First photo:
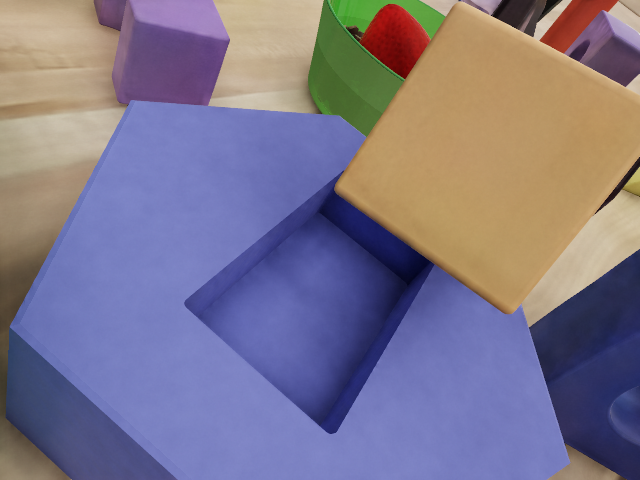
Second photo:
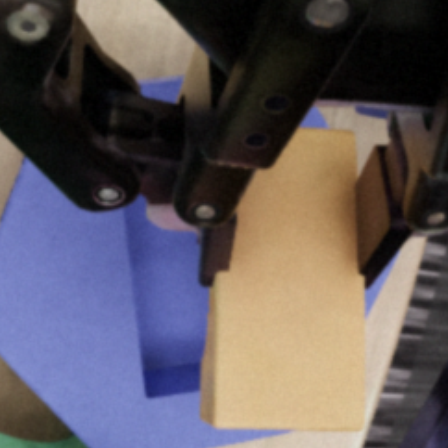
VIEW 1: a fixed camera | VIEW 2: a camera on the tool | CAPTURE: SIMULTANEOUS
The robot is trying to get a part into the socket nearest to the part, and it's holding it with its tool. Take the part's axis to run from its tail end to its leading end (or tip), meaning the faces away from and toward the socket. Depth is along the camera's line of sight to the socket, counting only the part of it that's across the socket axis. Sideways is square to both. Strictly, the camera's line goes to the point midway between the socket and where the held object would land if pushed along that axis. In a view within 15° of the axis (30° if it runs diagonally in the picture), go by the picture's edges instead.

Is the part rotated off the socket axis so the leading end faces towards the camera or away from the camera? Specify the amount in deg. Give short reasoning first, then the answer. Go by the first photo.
If it were straight, the part would be seen about 57° from end-on
It's seen about 84° from end-on
Its tail end leans 84 - 57 = 27° away from the camera, so its leading end points towards the camera
=> 27° towards

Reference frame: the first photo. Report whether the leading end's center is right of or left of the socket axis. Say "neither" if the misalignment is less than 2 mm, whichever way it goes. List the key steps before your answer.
Leading end at (443, 244), socket at (340, 270)
Gap along the axis ≈ 25.7 mm
Pushed straight in, it lands at (388, 301)
Its miss has a component of 56.7 px right
Scale that way ≈ 3.66 px/mm
Offset = 56.7 / 3.66 = 15.5 mm
=> right

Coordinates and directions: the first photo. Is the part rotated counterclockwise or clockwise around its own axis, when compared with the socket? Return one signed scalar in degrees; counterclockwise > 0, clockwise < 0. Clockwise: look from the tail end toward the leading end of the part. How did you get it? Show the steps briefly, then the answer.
Across its leading end, its midline runs from (381, 201) to (512, 292)
Matched to the socket, that would run from (378, 201) to (511, 290)
So it's rolled about 9° clockwise
=> -9
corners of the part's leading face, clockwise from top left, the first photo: (328, 190), (410, 207), (513, 278), (509, 319)
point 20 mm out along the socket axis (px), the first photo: (376, 224)
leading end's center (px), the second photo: (264, 295)
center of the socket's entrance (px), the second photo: (196, 284)
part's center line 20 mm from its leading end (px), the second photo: (276, 286)
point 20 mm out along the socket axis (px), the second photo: (210, 305)
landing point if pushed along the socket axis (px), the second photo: (240, 269)

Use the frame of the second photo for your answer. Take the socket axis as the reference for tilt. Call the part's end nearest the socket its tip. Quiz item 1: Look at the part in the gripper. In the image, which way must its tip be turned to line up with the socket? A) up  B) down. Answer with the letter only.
A
